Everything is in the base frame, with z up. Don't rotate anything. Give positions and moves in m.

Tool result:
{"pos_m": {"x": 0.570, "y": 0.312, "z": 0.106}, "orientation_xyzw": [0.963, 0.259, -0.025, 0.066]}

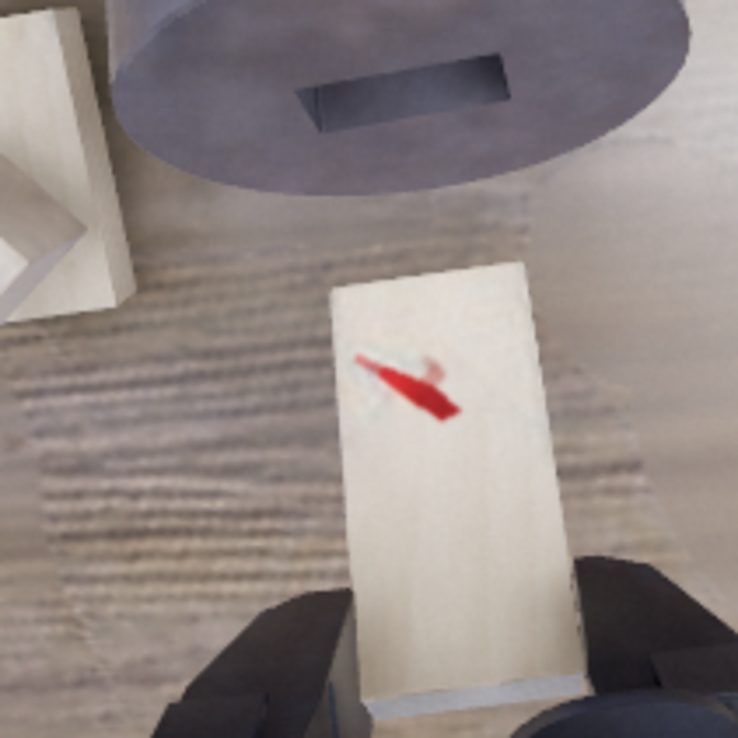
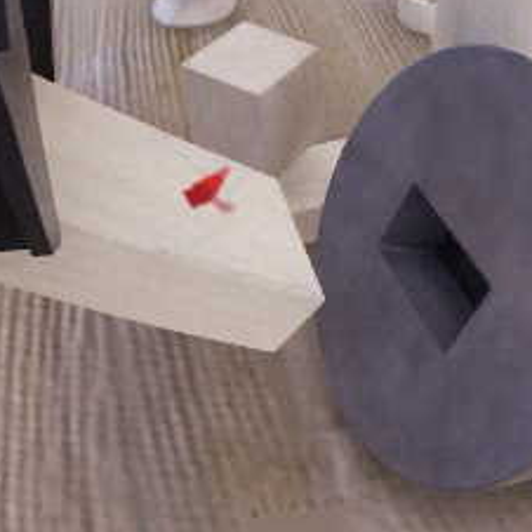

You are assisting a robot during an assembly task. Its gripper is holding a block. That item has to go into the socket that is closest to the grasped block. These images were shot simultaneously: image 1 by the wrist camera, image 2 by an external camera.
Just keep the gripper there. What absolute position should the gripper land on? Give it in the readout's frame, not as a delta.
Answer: {"x": 0.570, "y": 0.312, "z": 0.106}
